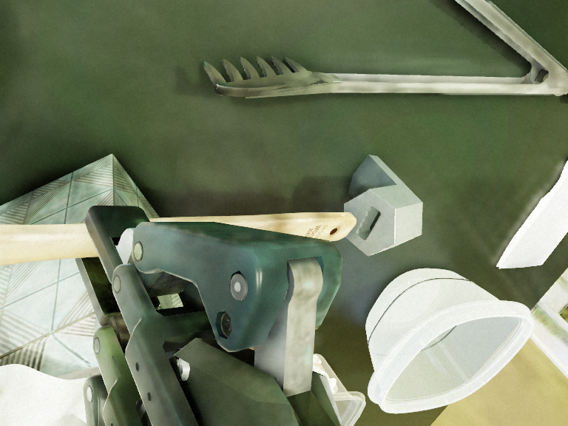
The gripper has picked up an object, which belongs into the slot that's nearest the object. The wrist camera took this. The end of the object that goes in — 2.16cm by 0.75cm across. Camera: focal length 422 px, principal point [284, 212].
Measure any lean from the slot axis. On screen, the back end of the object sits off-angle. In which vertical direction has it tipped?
Up

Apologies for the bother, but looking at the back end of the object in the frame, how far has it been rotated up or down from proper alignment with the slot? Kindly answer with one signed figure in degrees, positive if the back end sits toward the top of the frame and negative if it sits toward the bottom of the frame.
+6°

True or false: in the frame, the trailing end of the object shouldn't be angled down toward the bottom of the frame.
False

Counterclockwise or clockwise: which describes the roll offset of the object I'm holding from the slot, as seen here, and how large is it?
Clockwise, 8°.

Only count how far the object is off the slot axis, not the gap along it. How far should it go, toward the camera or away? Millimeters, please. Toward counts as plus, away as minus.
+13.4 mm

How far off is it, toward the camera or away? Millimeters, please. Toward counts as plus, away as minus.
-13.4 mm

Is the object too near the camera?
No

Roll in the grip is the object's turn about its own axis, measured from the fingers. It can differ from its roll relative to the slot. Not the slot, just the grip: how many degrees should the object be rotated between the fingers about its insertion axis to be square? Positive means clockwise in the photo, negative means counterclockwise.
-7°

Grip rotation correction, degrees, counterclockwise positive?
+7°

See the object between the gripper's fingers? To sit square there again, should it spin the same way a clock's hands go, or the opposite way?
It should spin the opposite way to a clock's hands, by 7°.
